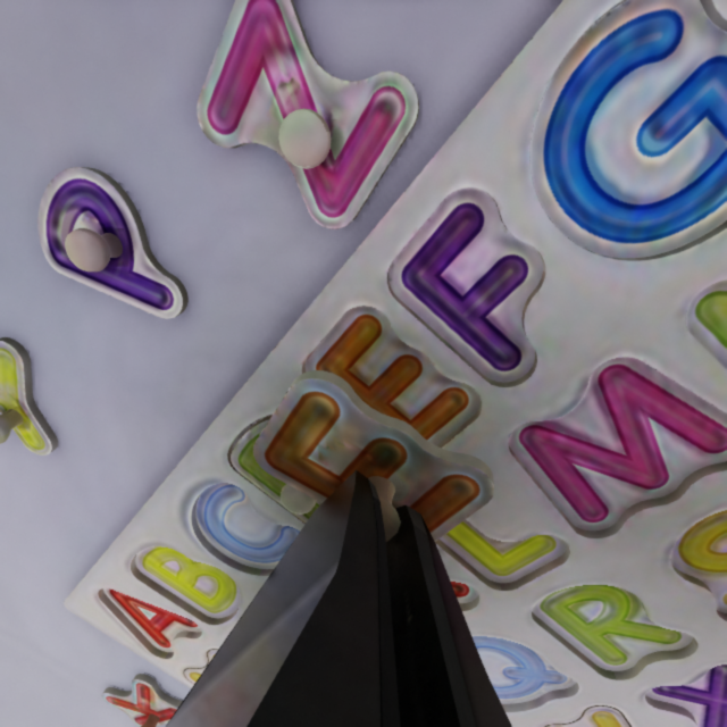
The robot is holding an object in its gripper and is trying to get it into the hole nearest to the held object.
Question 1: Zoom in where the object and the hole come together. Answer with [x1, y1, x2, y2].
[170, 180, 620, 630]
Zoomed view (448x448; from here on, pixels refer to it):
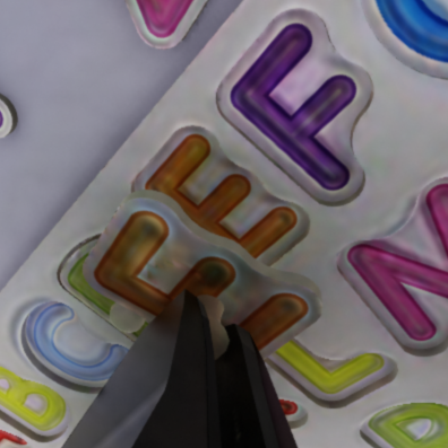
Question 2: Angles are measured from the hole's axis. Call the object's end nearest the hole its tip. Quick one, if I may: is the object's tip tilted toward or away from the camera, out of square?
Toward
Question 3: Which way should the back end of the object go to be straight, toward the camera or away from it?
Toward the camera, by 8°.
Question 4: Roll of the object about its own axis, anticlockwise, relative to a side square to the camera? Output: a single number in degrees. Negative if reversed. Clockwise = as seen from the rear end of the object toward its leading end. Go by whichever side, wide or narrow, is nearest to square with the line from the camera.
-21
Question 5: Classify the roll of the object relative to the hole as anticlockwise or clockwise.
Anticlockwise
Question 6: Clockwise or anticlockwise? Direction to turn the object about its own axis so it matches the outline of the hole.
Clockwise
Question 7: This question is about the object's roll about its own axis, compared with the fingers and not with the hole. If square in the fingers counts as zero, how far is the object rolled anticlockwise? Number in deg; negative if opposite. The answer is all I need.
12
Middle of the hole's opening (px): (217, 209)
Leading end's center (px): (199, 281)
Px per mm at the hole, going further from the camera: 3.1
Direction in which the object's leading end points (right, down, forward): [0.20, -0.53, 0.82]
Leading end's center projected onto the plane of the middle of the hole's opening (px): (218, 209)
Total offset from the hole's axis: 0 mm
